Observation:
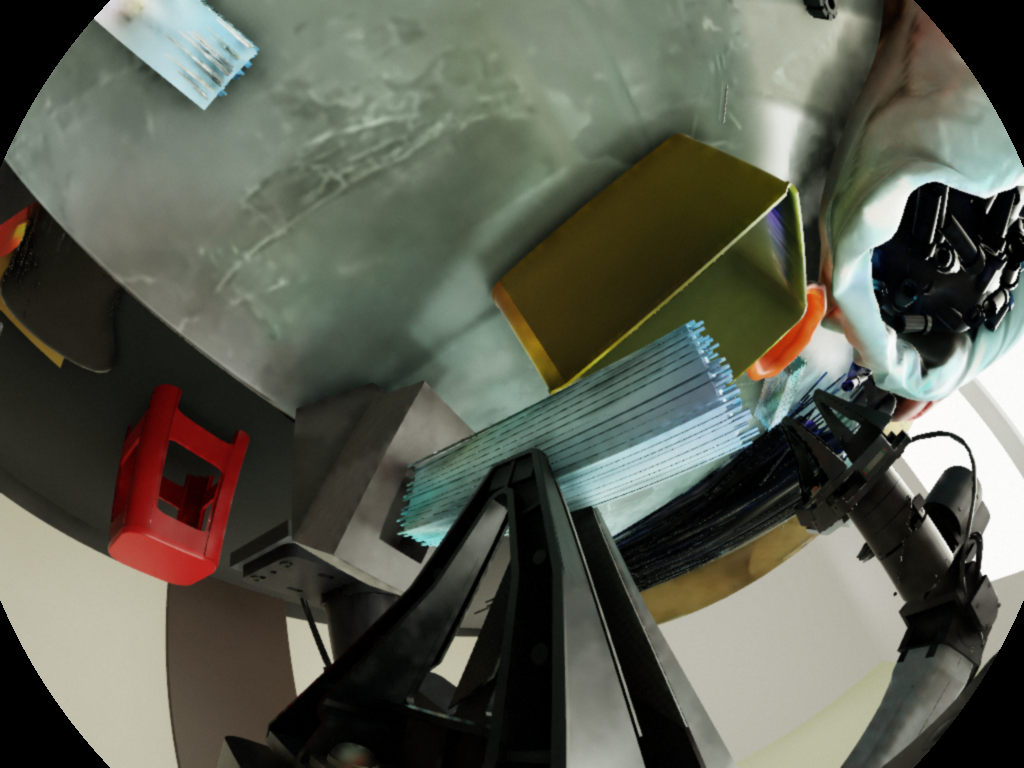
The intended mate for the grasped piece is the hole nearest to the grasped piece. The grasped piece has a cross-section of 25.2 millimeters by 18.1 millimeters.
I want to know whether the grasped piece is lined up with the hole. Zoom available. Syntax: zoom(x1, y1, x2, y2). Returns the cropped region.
zoom(300, 290, 710, 700)
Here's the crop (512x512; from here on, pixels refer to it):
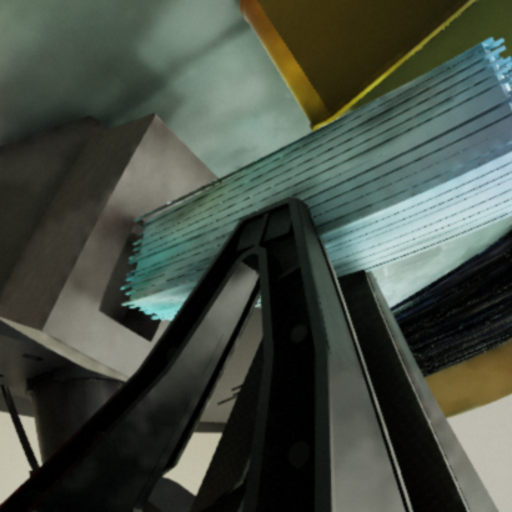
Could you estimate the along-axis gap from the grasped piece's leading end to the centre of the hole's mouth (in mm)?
4 mm
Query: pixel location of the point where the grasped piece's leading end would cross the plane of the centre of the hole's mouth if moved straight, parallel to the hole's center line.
(142, 273)
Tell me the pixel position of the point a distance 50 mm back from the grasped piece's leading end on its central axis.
(305, 212)
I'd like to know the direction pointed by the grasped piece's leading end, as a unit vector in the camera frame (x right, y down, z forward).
[-0.75, 0.44, 0.49]
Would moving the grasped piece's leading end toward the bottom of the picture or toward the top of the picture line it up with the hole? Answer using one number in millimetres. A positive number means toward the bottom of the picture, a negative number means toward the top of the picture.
+2
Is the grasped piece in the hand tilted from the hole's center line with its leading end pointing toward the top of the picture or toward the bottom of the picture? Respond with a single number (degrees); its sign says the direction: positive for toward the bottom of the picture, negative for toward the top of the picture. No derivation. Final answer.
+14
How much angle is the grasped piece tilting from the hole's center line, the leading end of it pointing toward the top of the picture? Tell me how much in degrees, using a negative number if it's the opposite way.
-14
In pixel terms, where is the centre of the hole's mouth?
(144, 280)
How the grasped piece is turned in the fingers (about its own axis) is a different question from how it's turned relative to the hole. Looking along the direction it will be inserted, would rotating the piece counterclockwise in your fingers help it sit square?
No
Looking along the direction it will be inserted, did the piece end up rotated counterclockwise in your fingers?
Yes
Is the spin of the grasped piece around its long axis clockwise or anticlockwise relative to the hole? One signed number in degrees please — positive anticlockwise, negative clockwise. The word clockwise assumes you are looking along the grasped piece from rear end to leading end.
+5
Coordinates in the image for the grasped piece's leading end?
(151, 273)
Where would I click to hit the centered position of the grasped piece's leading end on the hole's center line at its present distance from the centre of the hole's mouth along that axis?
(153, 281)
